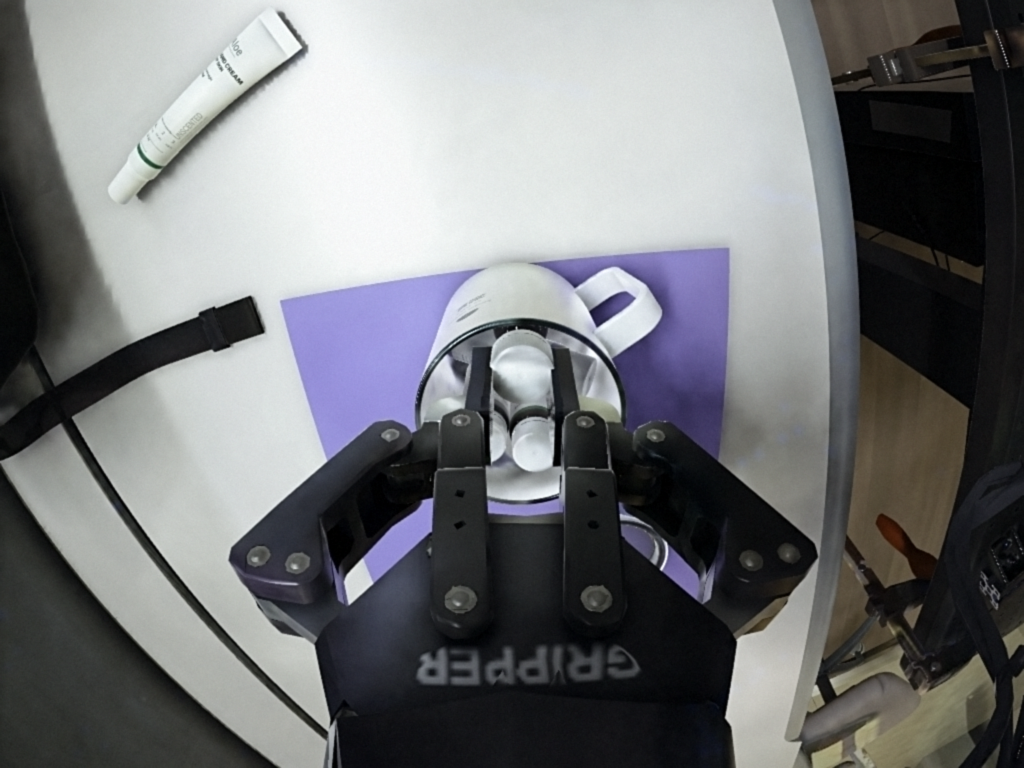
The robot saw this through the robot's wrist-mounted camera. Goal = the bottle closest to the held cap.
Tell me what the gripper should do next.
Shift the held cap 0.7 mm to the right and 4.6 mm further from the camera. Then push it straight on.
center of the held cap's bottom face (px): x=521, y=358
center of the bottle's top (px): x=521, y=335
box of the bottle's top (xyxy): [501, 316, 541, 353]
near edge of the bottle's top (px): x=520, y=316
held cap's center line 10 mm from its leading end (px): x=521, y=371
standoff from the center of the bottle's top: 35.5 mm
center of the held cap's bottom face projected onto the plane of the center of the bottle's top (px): x=519, y=324
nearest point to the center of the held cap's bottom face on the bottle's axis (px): x=524, y=370
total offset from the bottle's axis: 4.6 mm
